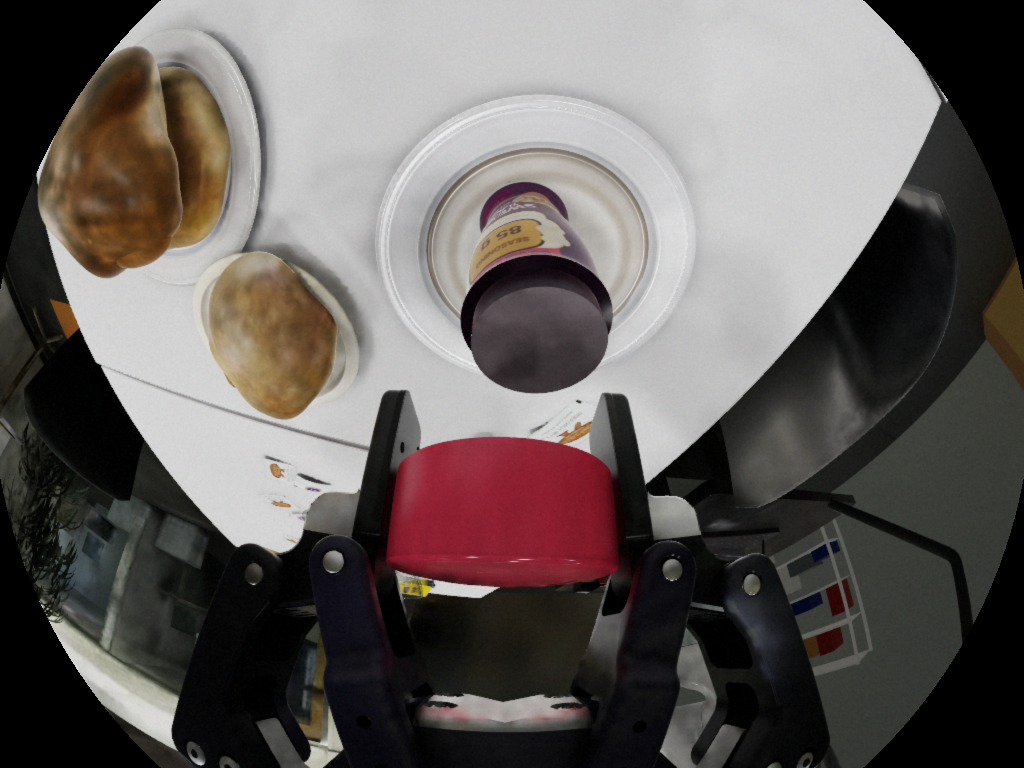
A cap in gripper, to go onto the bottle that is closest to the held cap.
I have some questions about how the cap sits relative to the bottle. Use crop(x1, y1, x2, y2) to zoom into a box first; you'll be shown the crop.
crop(310, 260, 750, 700)
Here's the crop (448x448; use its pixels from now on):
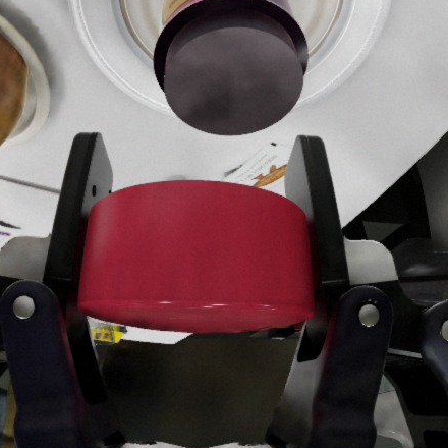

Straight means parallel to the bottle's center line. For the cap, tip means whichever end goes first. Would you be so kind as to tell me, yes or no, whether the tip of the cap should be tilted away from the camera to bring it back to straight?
Yes

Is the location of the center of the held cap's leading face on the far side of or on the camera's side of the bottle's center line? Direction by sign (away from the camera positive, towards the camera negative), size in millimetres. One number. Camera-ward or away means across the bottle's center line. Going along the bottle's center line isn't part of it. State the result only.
4.5

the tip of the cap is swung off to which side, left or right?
right

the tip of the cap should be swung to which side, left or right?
left

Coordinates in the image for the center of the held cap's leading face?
[197, 230]

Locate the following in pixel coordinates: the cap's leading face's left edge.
[95, 227]

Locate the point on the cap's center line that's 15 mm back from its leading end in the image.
[196, 294]

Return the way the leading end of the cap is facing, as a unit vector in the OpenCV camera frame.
[0.01, -0.80, 0.60]

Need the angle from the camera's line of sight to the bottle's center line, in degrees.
40

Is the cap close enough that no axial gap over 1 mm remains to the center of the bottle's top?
no

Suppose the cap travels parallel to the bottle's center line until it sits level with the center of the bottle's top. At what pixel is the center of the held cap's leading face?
[197, 101]
